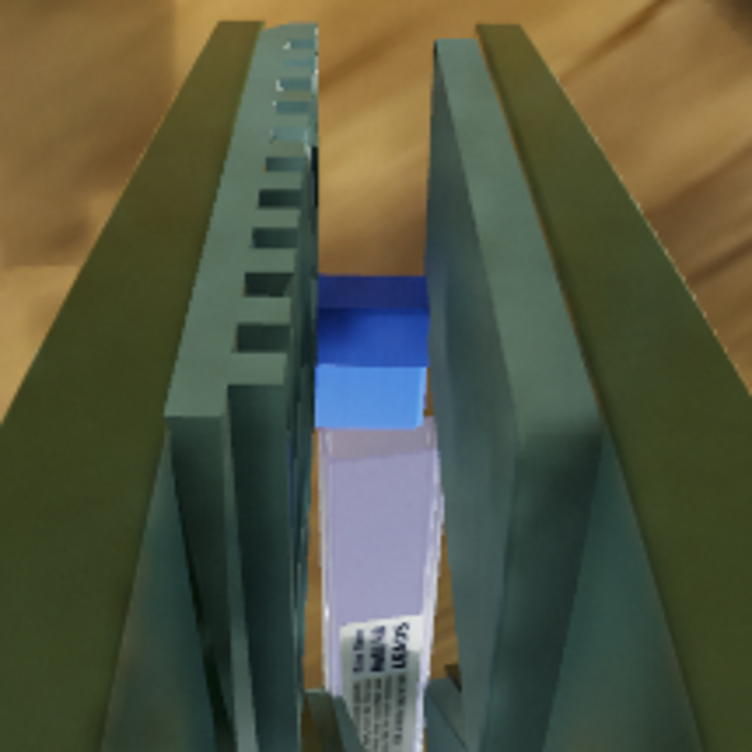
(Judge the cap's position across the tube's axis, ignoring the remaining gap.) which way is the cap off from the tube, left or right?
left
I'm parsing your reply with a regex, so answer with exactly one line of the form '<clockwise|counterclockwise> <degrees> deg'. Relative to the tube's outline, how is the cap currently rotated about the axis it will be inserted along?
clockwise 10 deg
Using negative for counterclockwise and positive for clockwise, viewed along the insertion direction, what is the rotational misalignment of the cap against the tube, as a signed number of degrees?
+10°
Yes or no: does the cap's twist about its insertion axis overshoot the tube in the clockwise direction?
Yes
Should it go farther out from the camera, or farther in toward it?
Farther out from the camera, 2 mm.
